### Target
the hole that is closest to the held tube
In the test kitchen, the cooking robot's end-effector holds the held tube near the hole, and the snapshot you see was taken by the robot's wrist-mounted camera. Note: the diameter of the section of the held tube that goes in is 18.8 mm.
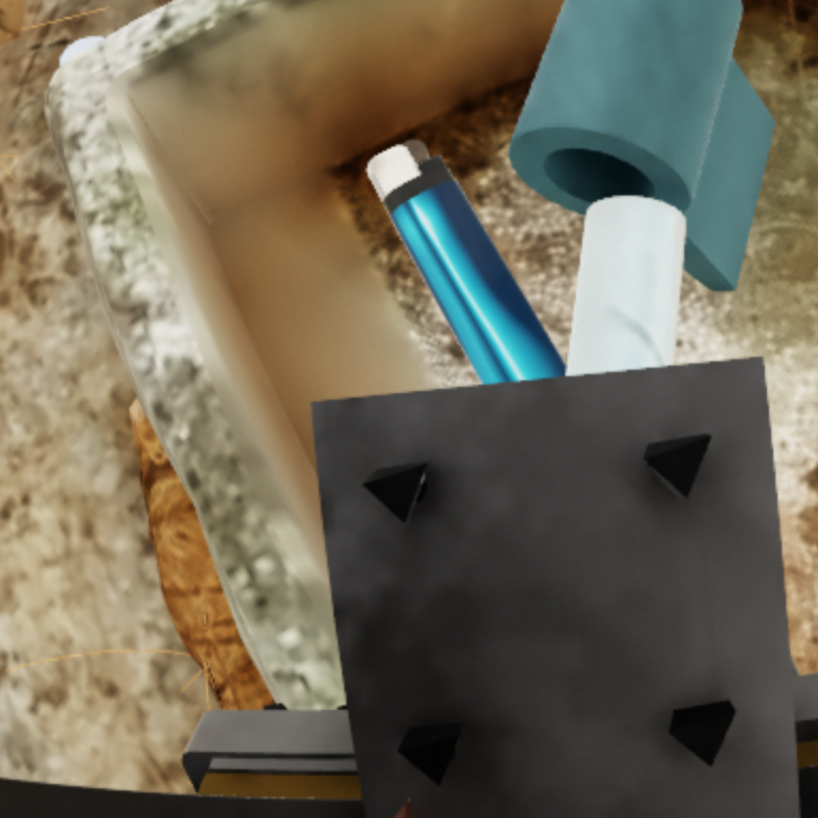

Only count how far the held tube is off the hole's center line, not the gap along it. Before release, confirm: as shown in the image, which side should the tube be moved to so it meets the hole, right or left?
Left

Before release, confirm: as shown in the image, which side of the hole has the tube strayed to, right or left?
Right

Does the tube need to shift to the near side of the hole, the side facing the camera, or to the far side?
near

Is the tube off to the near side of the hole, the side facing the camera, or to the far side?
far

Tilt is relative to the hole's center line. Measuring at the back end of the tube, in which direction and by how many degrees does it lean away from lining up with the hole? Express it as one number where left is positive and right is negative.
-10°

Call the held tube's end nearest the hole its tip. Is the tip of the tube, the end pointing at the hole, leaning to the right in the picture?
No
